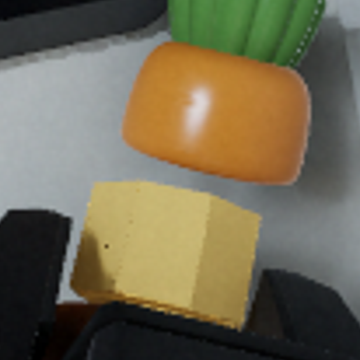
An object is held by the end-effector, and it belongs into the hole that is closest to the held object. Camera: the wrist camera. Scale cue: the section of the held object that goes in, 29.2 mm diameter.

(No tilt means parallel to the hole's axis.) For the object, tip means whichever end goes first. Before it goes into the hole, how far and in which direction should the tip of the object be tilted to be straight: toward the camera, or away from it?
21° toward the camera
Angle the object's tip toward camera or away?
toward
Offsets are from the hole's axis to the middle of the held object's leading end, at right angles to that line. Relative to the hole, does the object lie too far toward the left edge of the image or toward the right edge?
It lies too far toward the left edge.
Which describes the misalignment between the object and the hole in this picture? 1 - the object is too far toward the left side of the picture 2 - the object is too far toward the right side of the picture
1
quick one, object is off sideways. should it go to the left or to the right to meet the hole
to the right
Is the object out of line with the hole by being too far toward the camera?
Yes
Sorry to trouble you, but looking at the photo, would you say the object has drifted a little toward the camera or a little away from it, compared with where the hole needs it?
toward
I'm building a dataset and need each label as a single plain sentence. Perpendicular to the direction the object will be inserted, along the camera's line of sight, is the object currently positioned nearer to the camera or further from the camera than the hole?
It is positioned nearer to the camera.
